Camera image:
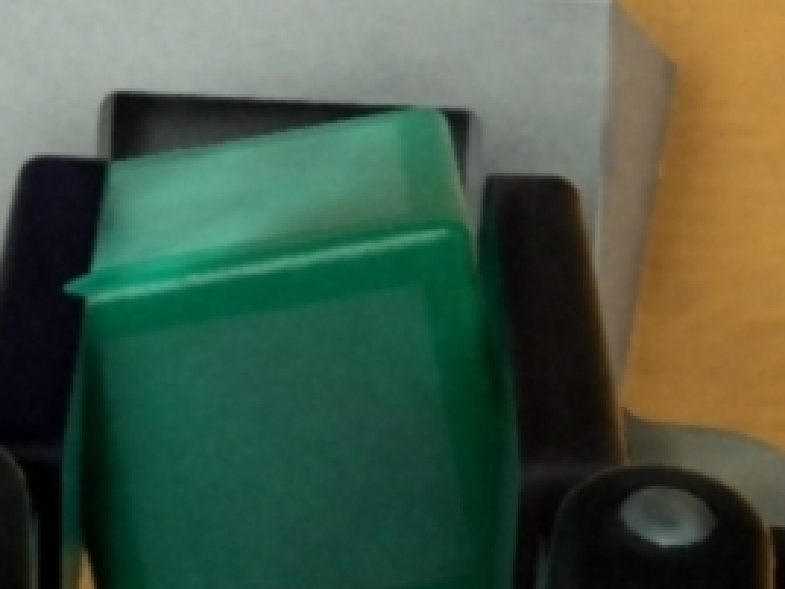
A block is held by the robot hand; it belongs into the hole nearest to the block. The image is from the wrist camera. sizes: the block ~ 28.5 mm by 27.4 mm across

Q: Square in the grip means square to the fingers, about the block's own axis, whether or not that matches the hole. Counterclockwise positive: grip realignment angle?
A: -14°
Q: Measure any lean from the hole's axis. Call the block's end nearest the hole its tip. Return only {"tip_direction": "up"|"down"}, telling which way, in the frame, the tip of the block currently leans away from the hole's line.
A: {"tip_direction": "up"}
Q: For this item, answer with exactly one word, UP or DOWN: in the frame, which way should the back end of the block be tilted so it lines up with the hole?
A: UP
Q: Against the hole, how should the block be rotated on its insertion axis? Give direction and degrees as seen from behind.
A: Clockwise 14°
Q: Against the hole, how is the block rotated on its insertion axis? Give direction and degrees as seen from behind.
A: Anticlockwise 14°
